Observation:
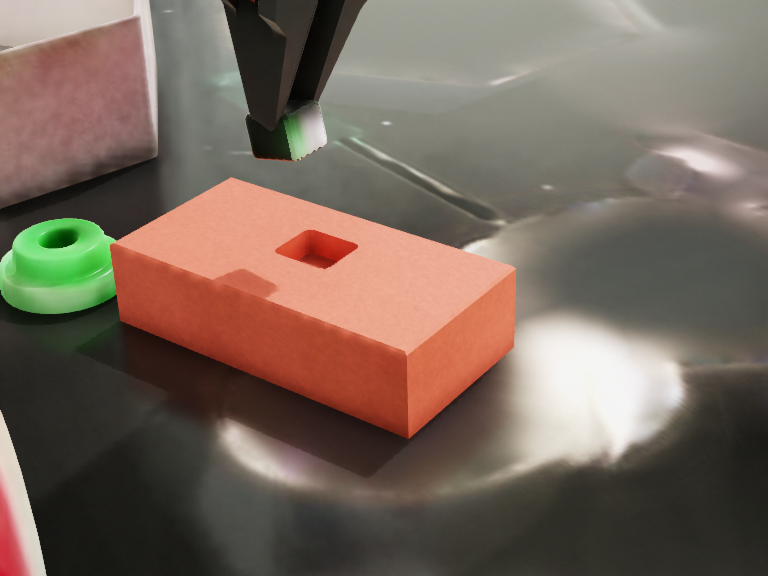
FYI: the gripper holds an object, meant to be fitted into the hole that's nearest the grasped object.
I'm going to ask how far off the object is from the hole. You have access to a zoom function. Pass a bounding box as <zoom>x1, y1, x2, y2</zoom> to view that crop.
<zoom>150, 50, 400, 300</zoom>
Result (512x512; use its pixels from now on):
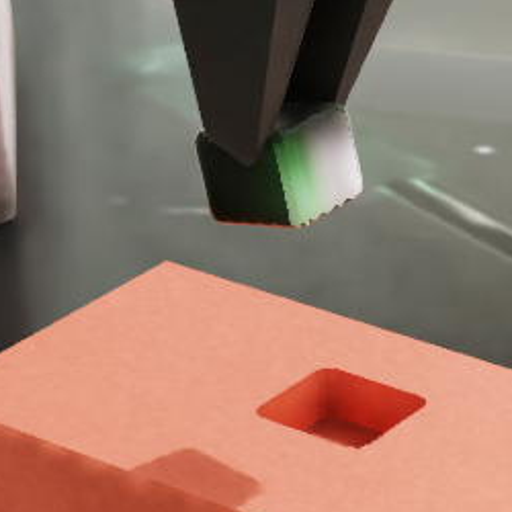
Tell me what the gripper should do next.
Tilt the object's rear end 8.4 deg right and 7.8 deg toward the camera, pivoting on its bottom. Move the object 4.4 mm right and 1.2 mm away from the camera. Then push it straight in.
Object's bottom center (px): (289, 211)
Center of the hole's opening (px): (341, 406)
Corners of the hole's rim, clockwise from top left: (248, 413), (325, 364), (433, 400), (358, 451)
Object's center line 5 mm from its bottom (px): (279, 168)
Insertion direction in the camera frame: [0.03, 0.86, 0.51]
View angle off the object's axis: 73.4 deg
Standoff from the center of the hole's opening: 25.5 mm
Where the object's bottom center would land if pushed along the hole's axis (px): (303, 414)
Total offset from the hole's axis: 4.6 mm
